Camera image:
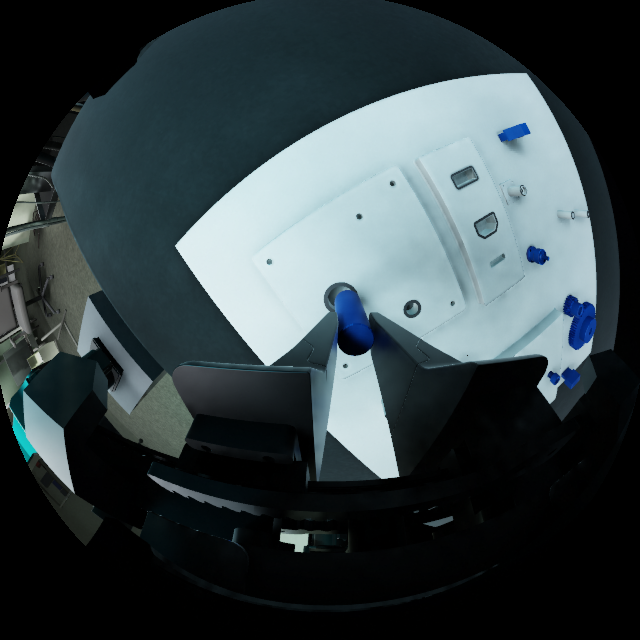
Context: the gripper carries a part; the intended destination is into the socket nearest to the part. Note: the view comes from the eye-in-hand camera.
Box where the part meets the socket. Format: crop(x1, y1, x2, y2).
crop(290, 270, 390, 370)
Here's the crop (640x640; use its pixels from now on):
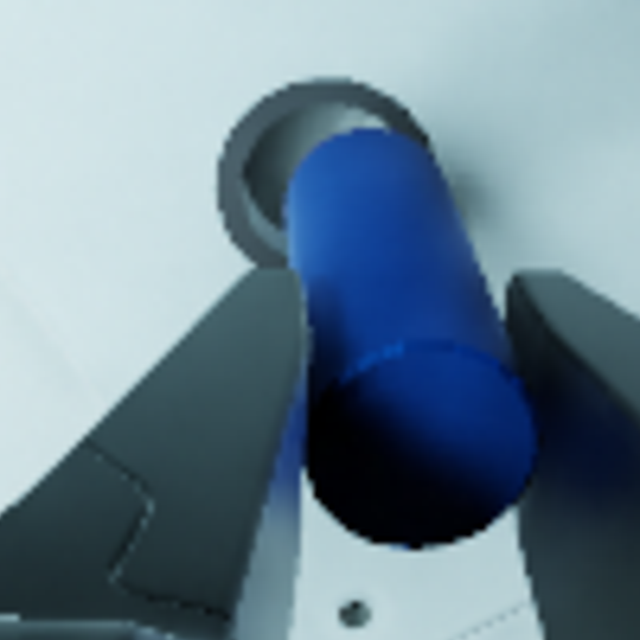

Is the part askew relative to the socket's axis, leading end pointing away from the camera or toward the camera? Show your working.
Leading end at (367, 205)
30 mm back along its center line: (397, 333)
If it were straight, that would be at (393, 323)
The difference has a component of 10.5 px away from the camera
At about 11.71 px/mm, that's 10.5 / 11.71 = 0.9 mm
Its tail end leans asin(0.9 / 30) = 2° that way, so its leading end points toward the camera
So: Toward

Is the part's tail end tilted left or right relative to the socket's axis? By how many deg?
0°

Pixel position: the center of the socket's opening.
(327, 187)

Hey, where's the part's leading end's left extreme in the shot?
(286, 219)

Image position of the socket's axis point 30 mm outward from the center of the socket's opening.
(342, 297)

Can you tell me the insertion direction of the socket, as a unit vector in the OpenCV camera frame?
[0.05, -0.38, 0.92]

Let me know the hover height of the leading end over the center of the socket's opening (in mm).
3.4 mm

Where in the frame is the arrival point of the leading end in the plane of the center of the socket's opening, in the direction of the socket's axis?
(365, 194)
